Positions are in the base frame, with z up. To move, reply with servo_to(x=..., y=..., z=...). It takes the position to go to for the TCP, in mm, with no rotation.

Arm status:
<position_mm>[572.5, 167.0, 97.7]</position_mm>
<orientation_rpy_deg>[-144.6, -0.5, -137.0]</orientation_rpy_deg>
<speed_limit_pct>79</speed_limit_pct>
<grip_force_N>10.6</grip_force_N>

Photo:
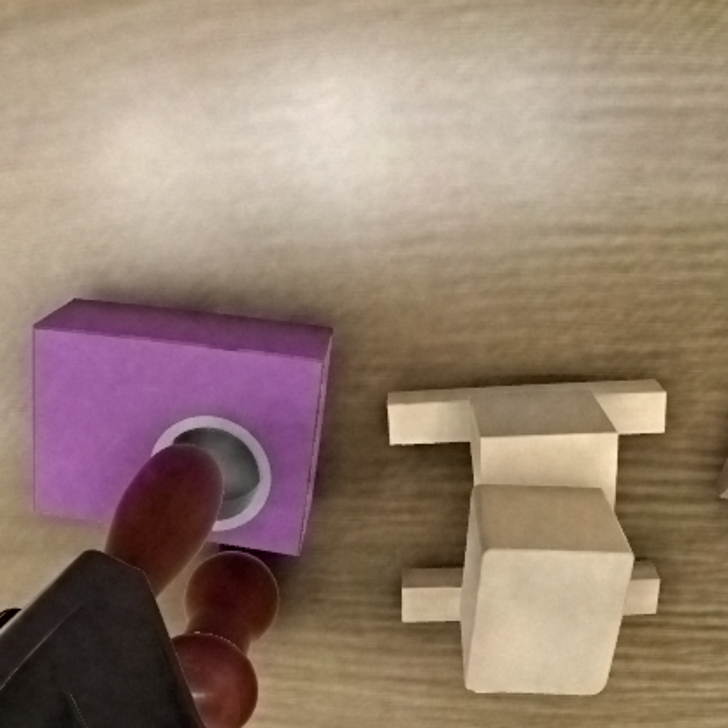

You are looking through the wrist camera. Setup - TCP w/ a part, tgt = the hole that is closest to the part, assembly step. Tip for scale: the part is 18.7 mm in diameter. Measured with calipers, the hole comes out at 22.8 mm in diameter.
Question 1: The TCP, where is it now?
[572.5, 167.0, 97.7]
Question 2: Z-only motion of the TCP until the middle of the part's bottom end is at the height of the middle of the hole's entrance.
servo_to(x=572.5, y=167.0, z=89.1)
